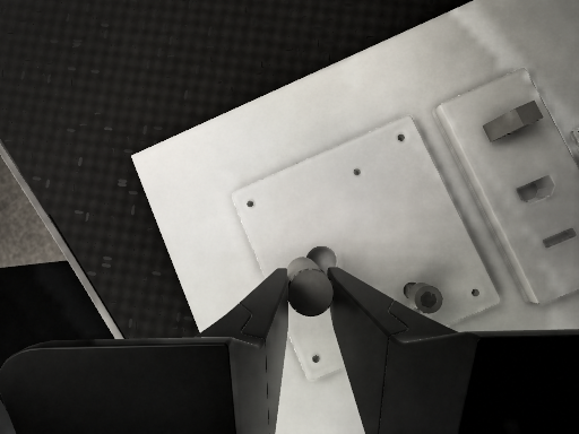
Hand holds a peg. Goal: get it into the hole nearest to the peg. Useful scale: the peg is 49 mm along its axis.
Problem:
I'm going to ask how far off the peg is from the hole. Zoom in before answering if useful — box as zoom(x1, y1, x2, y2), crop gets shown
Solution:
zoom(240, 200, 360, 320)
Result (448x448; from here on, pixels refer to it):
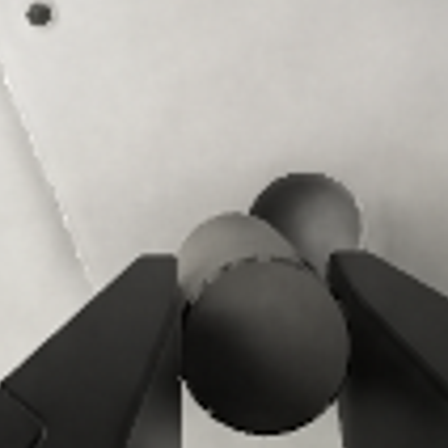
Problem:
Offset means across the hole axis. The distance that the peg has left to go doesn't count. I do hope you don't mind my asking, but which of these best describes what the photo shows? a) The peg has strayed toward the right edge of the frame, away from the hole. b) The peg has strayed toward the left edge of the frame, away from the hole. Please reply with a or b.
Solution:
b
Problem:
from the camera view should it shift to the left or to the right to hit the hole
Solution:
to the right
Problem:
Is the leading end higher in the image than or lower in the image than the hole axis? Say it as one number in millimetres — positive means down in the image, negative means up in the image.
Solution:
+4.6
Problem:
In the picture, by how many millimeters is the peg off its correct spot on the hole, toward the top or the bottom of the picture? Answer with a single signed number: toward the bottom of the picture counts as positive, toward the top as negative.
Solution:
+4.6 mm
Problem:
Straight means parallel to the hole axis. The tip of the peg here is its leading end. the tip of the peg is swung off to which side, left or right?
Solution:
left
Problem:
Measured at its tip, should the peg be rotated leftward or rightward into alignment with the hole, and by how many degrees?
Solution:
Rightward, 4°
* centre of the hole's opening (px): (306, 232)
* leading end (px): (234, 271)
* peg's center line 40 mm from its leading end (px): (257, 326)
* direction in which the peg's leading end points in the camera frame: [-0.01, 0.06, 1.00]
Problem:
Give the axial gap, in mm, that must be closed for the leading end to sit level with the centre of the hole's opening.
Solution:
Hard to tell when looking along the axis: roughly 2 to 19 mm. A side view would settle it.
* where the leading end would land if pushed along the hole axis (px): (235, 263)
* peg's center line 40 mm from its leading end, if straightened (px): (226, 327)
